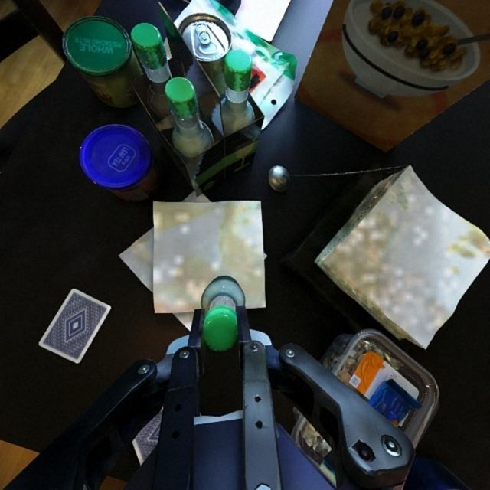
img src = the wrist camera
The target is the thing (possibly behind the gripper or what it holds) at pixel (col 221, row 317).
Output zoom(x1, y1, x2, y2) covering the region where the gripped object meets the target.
zoom(170, 270, 270, 370)
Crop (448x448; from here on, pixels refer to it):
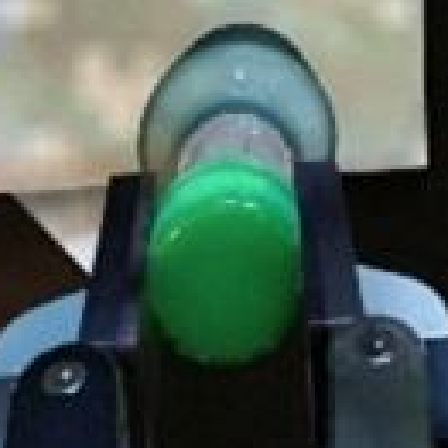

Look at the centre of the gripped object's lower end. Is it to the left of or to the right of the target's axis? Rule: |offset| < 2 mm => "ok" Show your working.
Leading end at (231, 230), target at (231, 212)
Gap along the axis ≈ 2.0 mm
Pushed straight on, it lands at (231, 227)
Its miss has a component of 0.2 px to the right
Scale that way ≈ 5.98 px/mm
Offset = 0.2 / 5.98 = 0.0 mm
=> ok

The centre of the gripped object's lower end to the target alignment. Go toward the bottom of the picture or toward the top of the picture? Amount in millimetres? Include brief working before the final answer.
Leading end at (231, 230), target at (231, 212)
Gap along the axis ≈ 2.0 mm
Pushed straight on, it lands at (231, 227)
Its miss has a component of 14.7 px toward the bottom of the picture
Scale that way ≈ 6.18 px/mm
Offset = 14.7 / 6.18 = 2.4 mm
=> 2.4 mm up

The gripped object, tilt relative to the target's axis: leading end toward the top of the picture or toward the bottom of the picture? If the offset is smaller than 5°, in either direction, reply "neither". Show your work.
Leading end at (231, 230)
10 mm back along its center line: (228, 256)
If it were straight, that would be at (229, 247)
The difference has a component of 8.6 px toward the bottom of the picture
At about 6.72 px/mm, that's 8.6 / 6.72 = 1.3 mm
Its rear end leans asin(1.3 / 10) = 7° that way, so its leading end points toward the top of the picture
=> Up

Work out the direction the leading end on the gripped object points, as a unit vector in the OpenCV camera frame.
[-0.08, -0.03, 1.00]

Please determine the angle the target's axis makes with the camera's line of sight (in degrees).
13
